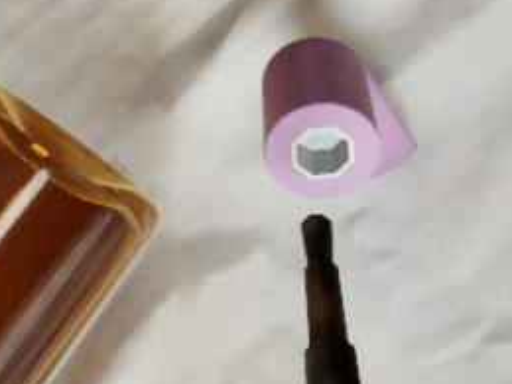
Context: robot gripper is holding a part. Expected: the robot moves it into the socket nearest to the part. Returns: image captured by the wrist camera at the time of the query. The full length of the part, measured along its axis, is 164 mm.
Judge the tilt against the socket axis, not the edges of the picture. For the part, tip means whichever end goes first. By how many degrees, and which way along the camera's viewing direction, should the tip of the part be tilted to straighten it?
13° toward the camera
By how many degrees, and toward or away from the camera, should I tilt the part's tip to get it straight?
13 degrees, toward the camera.
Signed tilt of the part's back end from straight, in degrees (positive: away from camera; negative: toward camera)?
-13°
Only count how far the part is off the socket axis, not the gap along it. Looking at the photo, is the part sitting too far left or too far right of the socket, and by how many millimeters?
Too far left, 3.2 mm
